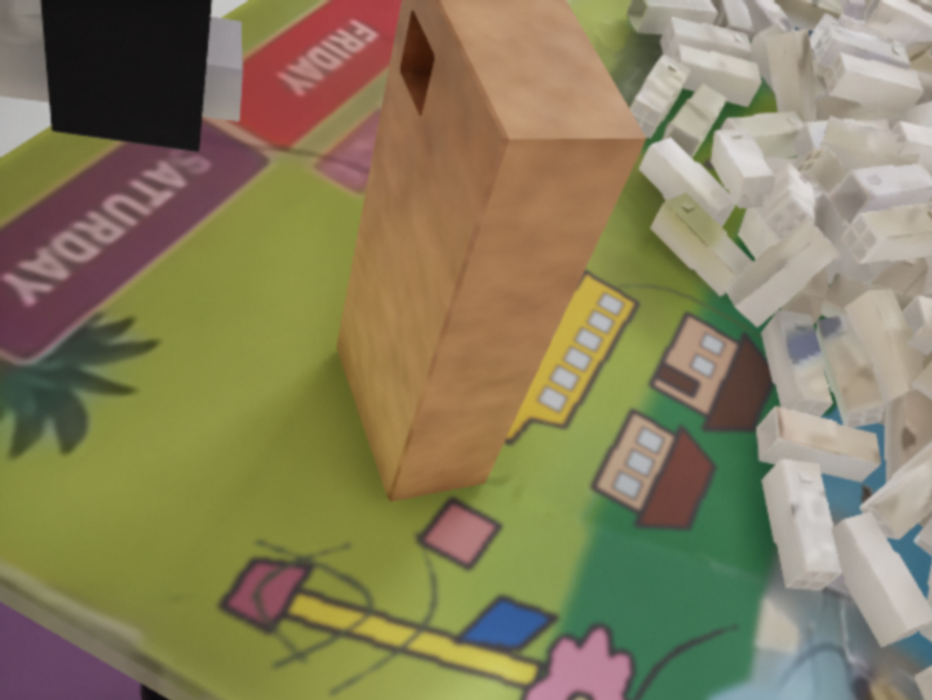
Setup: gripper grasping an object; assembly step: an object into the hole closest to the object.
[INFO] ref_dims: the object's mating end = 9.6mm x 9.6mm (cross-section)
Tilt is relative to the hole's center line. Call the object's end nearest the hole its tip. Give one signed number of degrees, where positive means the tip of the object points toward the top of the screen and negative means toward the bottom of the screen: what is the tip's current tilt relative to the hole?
-7
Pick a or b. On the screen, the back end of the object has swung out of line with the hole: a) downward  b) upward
b
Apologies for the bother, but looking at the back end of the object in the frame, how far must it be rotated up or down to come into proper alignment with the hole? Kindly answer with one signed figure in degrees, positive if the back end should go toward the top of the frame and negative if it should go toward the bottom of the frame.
-7°
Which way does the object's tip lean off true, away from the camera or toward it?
Toward
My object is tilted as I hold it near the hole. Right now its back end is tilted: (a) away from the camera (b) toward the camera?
a
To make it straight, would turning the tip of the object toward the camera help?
No
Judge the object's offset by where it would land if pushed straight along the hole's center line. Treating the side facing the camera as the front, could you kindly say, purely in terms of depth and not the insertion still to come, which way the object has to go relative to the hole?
Toward the back
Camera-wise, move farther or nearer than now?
Farther
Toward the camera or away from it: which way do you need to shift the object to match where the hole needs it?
Away
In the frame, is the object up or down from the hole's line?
It's down from the line in the frame.
